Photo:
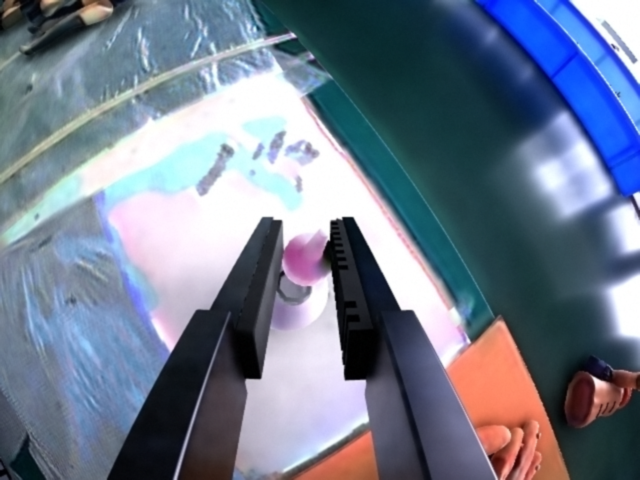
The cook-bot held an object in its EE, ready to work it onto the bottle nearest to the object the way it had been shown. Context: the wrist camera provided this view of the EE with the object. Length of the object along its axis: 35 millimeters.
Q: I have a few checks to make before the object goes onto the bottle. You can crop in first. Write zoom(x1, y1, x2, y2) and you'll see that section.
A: zoom(240, 200, 360, 320)
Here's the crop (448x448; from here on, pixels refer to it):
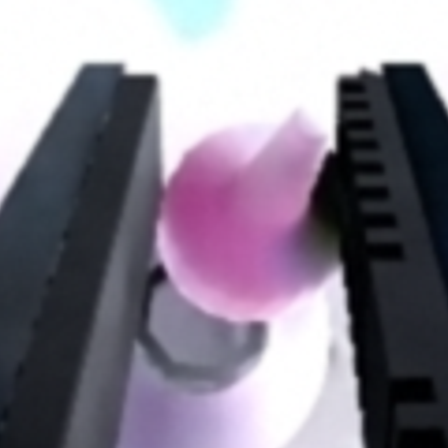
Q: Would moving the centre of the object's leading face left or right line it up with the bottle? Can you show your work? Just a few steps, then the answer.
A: Lower end at (245, 233), bottle at (199, 315)
Gap along the axis ≈ 2.0 mm
Pushed straight on, it lands at (243, 237)
Its miss has a component of 42.9 px right
Scale that way ≈ 10.81 px/mm
Offset = 42.9 / 10.81 = 4.0 mm
Final answer: Left
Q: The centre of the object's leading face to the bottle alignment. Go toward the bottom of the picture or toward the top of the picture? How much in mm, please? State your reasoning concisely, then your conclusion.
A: Lower end at (245, 233), bottle at (199, 315)
Gap along the axis ≈ 2.0 mm
Pushed straight on, it lands at (243, 237)
Its miss has a component of 78.9 px toward the top of the picture
Scale that way ≈ 10.71 px/mm
Offset = 78.9 / 10.71 = 7.4 mm
Final answer: Down, 7.4 mm
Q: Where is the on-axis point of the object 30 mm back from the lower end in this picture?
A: (296, 138)
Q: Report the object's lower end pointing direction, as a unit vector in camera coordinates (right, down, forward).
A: [-0.16, 0.28, 0.95]
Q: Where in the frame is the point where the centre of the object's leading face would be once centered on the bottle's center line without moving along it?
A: (201, 312)
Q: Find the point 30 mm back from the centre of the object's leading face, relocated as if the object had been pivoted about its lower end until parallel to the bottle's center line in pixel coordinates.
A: (299, 145)
